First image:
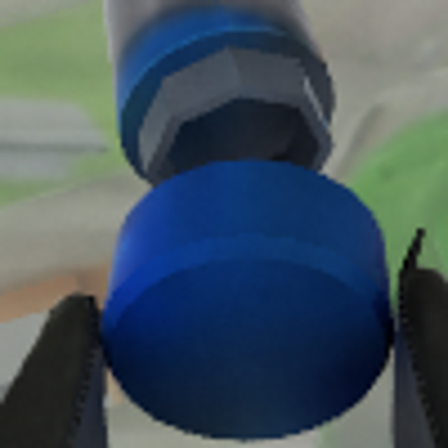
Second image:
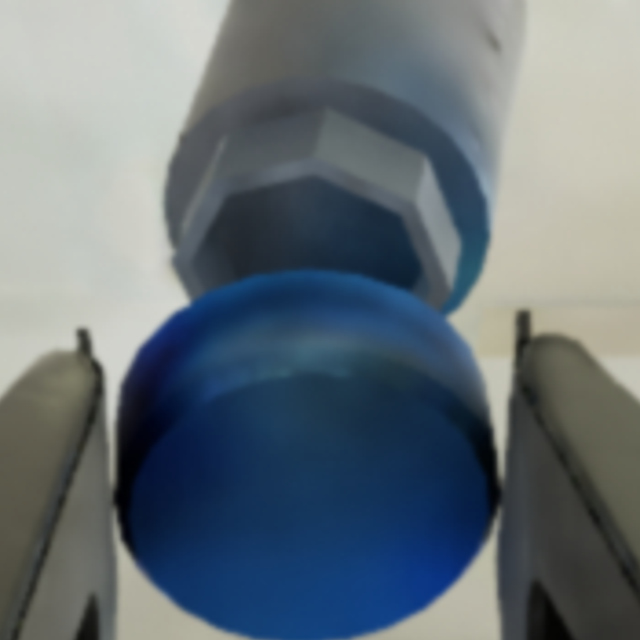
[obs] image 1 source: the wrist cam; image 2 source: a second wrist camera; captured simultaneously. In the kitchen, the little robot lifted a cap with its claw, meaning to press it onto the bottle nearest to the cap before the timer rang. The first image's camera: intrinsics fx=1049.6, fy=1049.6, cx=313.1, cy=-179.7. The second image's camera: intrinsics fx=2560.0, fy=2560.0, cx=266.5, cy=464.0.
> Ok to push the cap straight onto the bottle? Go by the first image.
No. Tilt the cap's back end 11.8° right and 2.4° away from the camera, pivoting on its leading end. Move the cap 1.4 mm right and 2.1 mm away from the camera. Then guide it straight on.
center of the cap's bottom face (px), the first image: (250, 261)
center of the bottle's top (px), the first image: (240, 161)
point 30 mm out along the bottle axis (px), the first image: (306, 421)
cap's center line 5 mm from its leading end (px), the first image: (249, 306)
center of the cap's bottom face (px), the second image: (302, 421)
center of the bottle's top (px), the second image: (310, 277)
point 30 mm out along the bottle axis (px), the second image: (237, 544)
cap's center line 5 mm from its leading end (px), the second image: (305, 468)
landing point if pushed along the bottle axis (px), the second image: (333, 299)
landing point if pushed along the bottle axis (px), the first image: (224, 151)
